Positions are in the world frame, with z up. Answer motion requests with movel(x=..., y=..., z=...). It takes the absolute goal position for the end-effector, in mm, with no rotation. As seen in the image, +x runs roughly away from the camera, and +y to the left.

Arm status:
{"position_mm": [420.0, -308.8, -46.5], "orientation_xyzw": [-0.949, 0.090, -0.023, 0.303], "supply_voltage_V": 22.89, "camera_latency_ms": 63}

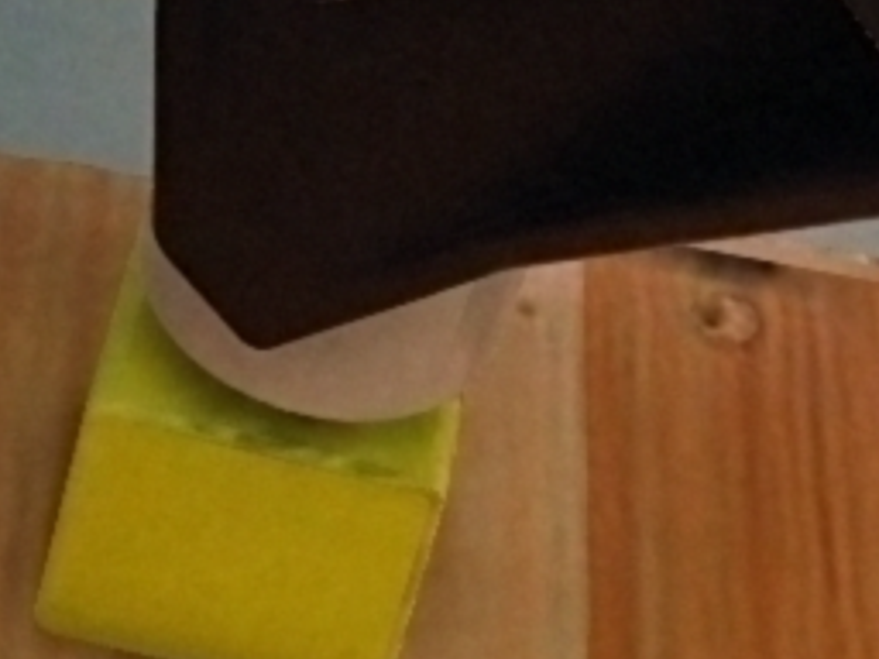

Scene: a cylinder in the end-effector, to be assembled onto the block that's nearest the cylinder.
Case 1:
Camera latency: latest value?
63 ms

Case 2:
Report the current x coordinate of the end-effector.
420.0 mm

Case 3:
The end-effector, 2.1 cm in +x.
movel(x=441.0, y=-308.8, z=-46.5)

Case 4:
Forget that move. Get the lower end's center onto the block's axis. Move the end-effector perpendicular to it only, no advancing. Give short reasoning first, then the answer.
Now at [420.0, -308.8, -46.5]
Move by [2.2, 0.9, 0.0]
x: 420.0 + 2.2 = 422.2
y: -308.8 + 0.9 = -307.9
z: -46.5 + 0.0 = -46.5
Answer: movel(x=422.2, y=-307.9, z=-46.5)
